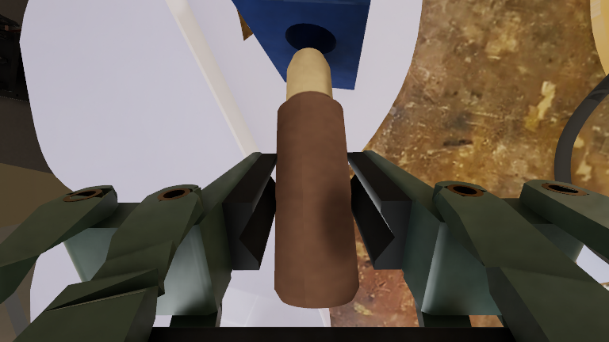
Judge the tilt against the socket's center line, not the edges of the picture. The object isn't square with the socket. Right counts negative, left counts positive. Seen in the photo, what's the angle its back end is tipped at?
-10°
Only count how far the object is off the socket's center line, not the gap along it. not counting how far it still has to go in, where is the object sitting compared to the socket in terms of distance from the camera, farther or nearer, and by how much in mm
farther, 3.6 mm
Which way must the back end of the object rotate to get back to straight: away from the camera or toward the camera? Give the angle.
Away from the camera, 20°
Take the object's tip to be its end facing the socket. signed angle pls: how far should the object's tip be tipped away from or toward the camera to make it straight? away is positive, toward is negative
-20°
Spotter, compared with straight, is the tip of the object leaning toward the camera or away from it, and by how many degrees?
Away from the camera, 20°
